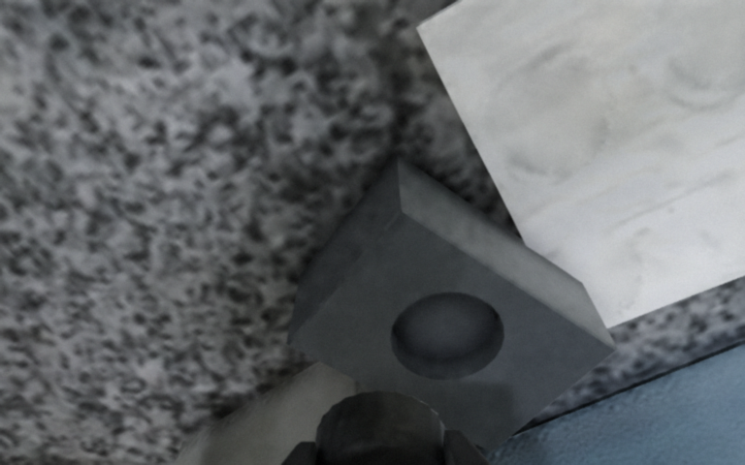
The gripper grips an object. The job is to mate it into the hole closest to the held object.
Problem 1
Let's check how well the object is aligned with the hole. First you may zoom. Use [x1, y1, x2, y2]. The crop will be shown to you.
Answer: [80, 5, 540, 465]
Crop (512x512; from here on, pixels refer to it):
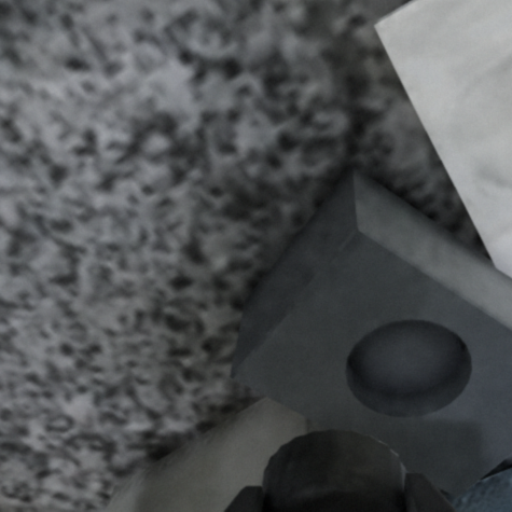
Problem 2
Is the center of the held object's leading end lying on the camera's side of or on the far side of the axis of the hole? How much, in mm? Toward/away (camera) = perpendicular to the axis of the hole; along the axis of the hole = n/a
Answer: Camera's side, 2 mm
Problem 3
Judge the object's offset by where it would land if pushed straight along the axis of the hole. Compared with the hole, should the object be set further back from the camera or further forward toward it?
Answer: Further back
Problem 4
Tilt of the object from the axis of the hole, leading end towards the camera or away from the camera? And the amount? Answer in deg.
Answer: Away, 1°
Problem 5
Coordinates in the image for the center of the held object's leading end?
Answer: (334, 479)
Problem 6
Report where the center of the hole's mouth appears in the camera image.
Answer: (408, 370)
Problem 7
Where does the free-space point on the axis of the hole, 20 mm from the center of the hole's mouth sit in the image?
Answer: (419, 439)
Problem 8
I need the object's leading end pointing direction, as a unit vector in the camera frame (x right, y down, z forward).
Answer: [0.01, -0.48, 0.88]
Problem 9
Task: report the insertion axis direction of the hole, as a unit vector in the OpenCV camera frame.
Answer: [0.00, -0.50, 0.87]
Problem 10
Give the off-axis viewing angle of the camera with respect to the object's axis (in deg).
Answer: 48°
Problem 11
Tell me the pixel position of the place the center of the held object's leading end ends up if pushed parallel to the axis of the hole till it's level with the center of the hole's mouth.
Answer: (333, 370)
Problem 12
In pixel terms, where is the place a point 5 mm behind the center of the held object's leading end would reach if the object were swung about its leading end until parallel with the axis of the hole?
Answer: (335, 503)
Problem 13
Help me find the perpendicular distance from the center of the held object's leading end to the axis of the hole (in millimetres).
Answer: 16 mm
